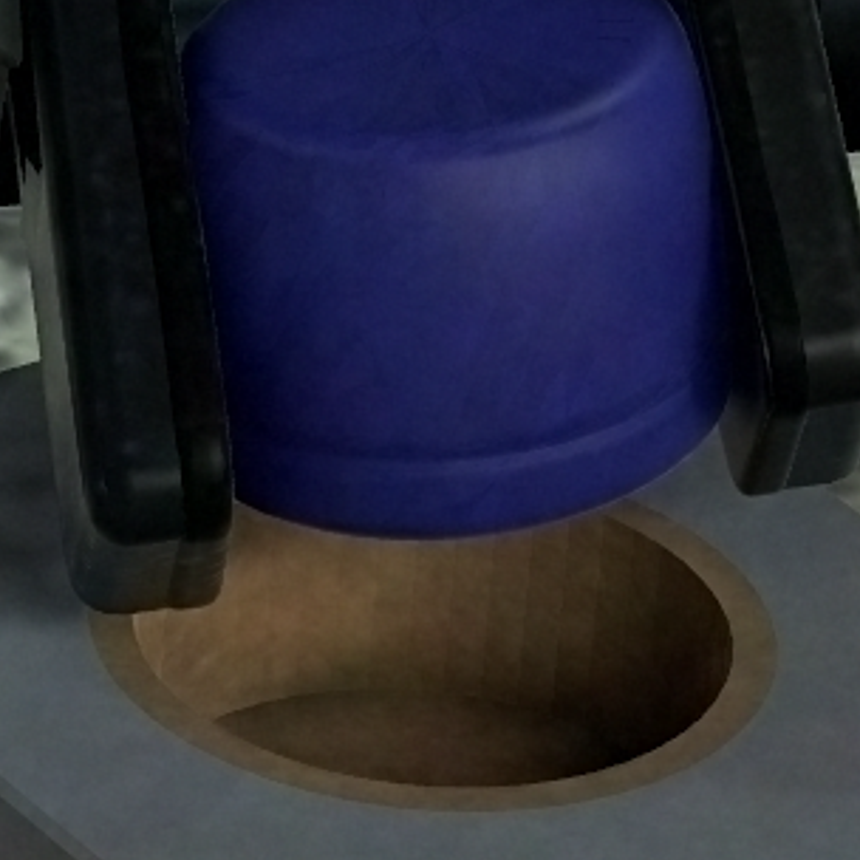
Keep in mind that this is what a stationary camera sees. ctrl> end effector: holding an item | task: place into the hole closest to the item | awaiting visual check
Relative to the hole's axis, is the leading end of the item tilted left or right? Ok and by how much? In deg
Right, 8°

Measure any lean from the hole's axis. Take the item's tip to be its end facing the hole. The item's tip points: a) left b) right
b

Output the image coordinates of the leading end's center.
(452, 419)

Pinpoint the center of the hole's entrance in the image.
(433, 628)

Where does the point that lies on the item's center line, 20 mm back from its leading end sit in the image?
(425, 90)

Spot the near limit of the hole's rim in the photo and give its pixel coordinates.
(419, 786)

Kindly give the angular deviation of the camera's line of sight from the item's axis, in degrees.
61°

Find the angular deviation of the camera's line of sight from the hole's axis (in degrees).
59°

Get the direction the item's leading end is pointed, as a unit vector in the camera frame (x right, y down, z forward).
[0.10, 0.86, 0.49]

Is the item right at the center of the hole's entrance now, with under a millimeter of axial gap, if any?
No

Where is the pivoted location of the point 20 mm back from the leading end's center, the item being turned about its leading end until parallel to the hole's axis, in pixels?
(481, 92)

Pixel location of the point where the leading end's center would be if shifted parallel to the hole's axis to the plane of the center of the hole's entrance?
(434, 630)
